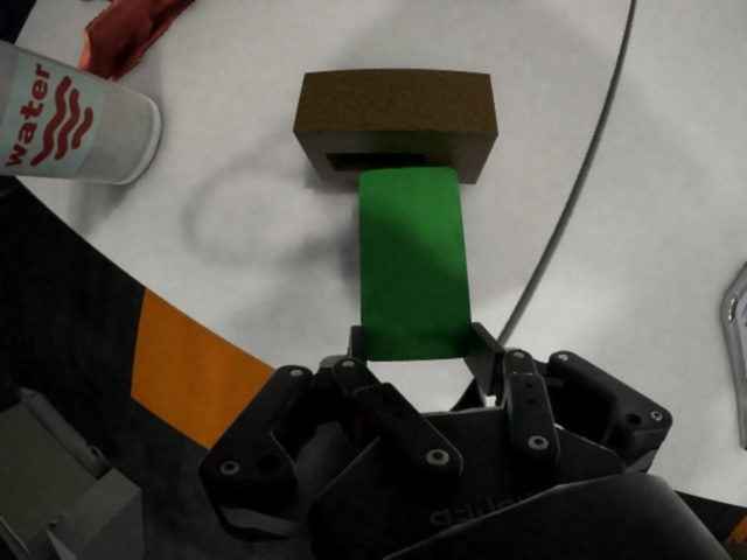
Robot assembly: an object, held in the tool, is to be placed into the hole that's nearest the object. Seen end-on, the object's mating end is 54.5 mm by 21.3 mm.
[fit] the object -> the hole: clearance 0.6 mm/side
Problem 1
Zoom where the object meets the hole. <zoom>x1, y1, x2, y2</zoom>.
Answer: <zoom>210, 70, 550, 410</zoom>
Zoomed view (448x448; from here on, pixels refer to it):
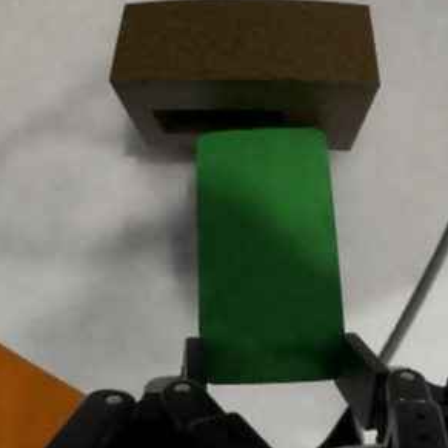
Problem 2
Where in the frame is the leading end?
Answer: (260, 139)
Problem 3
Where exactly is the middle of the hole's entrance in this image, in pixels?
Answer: (219, 122)
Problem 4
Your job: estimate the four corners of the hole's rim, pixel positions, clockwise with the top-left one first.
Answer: (151, 110), (285, 110), (282, 135), (161, 133)
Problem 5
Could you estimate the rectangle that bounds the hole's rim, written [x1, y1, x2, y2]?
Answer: [151, 110, 285, 135]
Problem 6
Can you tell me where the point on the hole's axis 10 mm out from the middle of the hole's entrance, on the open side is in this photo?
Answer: (218, 142)
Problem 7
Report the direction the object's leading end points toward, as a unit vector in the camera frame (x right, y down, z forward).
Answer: [-0.03, -0.98, 0.18]
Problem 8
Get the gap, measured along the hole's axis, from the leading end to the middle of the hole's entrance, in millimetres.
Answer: 4.9
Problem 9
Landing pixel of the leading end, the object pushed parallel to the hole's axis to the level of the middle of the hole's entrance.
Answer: (261, 129)
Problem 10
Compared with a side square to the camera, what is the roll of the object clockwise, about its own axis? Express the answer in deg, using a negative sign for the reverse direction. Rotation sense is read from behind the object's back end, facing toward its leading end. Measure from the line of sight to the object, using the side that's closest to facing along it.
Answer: 2
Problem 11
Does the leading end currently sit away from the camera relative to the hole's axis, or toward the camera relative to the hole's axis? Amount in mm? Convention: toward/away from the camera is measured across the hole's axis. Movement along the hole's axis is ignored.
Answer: 5.8 mm away
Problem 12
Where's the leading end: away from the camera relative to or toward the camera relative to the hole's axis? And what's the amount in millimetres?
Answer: 5.8 mm away
